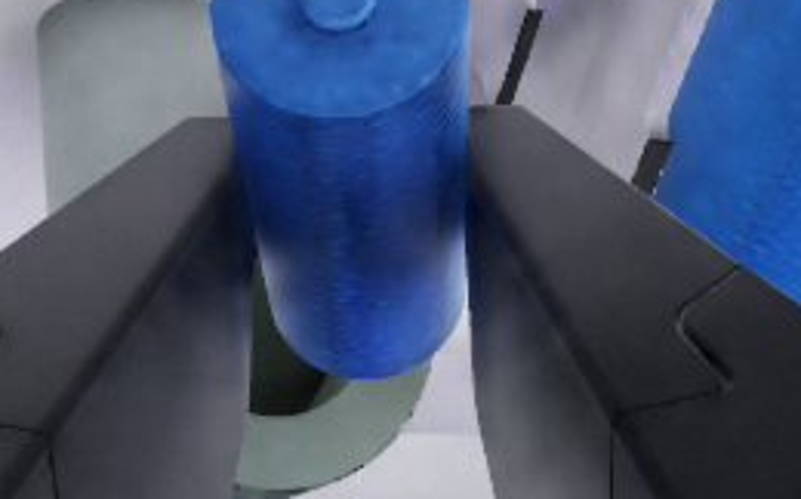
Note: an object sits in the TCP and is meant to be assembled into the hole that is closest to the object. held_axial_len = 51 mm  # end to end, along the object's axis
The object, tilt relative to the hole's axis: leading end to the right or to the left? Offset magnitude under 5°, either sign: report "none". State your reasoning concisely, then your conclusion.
Leading end at (367, 288)
30 mm back along its center line: (348, 134)
If it were straight, that would be at (497, 208)
The difference has a component of 139.6 px to the left
At about 15.29 px/mm, that's 139.6 / 15.29 = 9.1 mm
Its tail end leans asin(9.1 / 30) = 18° that way, so its leading end points to the right
Answer: Right
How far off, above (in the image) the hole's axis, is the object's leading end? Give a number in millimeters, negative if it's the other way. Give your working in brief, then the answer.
Leading end at (367, 288), hole at (275, 320)
Gap along the axis ≈ 19.1 mm
Pushed straight in, it lands at (304, 327)
Its miss has a component of 5.5 px toward the bottom of the picture
Scale that way ≈ 12.19 px/mm
Offset = 5.5 / 12.19 = 0.5 mm
Answer: -0.5
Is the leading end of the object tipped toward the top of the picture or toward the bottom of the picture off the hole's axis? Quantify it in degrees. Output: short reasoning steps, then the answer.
Leading end at (367, 288)
30 mm back along its center line: (348, 134)
If it were straight, that would be at (497, 208)
The difference has a component of 72.0 px toward the top of the picture
At about 15.63 px/mm, that's 72.0 / 15.63 = 4.6 mm
Its tail end leans asin(4.6 / 30) = 9° that way, so its leading end points toward the bottom of the picture
Answer: Down, 9°
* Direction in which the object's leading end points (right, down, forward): [0.06, 0.45, 0.89]
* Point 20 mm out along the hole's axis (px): (339, 278)
